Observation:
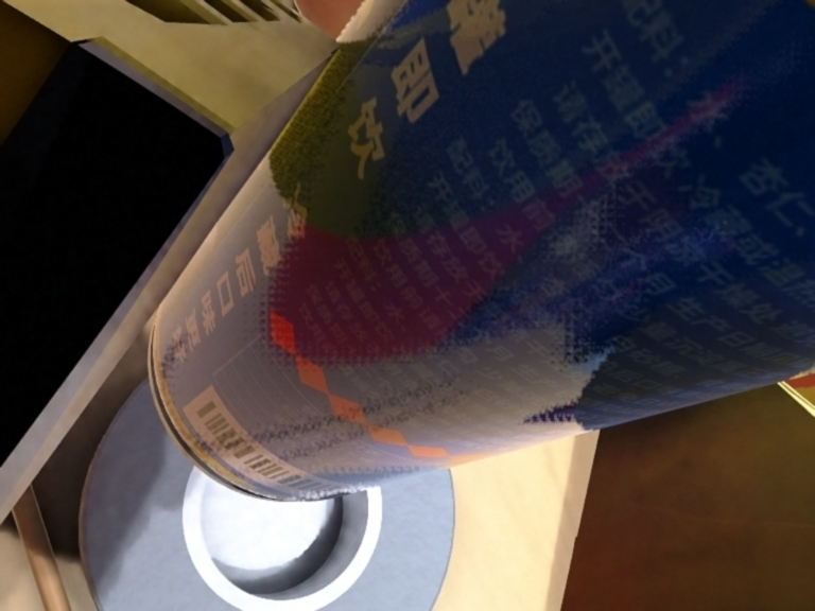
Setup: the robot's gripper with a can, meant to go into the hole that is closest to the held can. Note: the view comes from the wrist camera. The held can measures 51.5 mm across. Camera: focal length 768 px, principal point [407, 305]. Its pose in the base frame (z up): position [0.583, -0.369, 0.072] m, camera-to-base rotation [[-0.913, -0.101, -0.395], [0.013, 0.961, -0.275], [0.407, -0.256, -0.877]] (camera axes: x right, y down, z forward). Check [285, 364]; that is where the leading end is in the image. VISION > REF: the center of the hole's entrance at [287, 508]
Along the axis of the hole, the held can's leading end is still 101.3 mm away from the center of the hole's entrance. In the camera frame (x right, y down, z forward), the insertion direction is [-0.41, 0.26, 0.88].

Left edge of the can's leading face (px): [147, 349]
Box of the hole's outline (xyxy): [199, 421, 368, 600]
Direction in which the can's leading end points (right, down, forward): [-0.49, 0.31, 0.82]
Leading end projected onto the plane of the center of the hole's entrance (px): [195, 427]
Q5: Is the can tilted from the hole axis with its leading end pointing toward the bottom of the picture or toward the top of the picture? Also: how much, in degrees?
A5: Down, 4.0 degrees
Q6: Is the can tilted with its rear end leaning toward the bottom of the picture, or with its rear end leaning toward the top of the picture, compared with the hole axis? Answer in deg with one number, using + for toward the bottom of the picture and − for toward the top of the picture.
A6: -4.0
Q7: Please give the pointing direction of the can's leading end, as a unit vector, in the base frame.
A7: [0.09, 0.07, -0.99]
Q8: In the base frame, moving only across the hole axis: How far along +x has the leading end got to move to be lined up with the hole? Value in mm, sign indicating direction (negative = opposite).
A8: -29.2
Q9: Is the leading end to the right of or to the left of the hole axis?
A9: Left
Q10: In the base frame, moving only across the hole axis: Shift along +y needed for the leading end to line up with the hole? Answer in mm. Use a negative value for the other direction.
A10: 23.6
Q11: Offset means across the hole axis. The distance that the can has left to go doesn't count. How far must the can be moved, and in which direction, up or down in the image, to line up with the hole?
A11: 23.2 mm down
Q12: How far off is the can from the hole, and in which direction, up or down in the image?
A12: 23.2 mm up
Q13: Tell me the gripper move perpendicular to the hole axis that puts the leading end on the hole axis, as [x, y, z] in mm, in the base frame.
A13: [-29.2, 23.6, 0.0]
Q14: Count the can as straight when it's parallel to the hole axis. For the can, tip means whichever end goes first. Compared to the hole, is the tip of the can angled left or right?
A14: Left.
